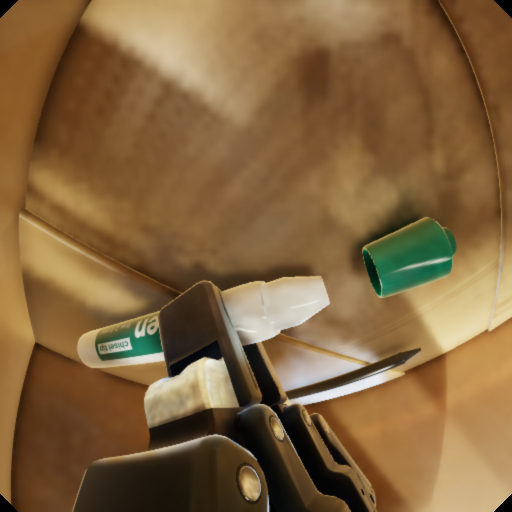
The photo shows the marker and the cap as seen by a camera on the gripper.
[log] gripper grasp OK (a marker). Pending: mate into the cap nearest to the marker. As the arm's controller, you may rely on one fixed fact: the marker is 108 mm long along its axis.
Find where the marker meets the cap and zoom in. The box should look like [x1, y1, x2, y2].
[190, 190, 410, 410]
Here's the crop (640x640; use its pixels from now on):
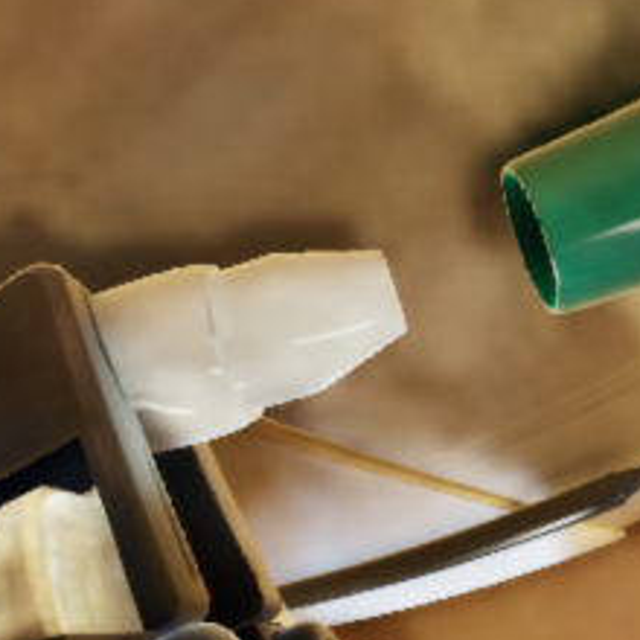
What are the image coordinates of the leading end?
(394, 290)
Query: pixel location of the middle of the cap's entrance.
(529, 240)
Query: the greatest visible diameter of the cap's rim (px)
145
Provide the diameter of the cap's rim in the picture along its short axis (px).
27
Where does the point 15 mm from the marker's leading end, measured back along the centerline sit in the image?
(250, 337)
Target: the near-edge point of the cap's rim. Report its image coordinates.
(543, 234)
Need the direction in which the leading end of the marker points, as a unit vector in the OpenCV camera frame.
[0.91, -0.33, -0.24]
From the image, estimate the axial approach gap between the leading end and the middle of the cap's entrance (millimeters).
14.7
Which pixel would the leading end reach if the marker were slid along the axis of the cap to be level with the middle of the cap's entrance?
(535, 239)
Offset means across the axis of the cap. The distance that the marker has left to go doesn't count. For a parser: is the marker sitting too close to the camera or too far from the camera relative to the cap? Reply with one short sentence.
It is too close to the camera.
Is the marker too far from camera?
No
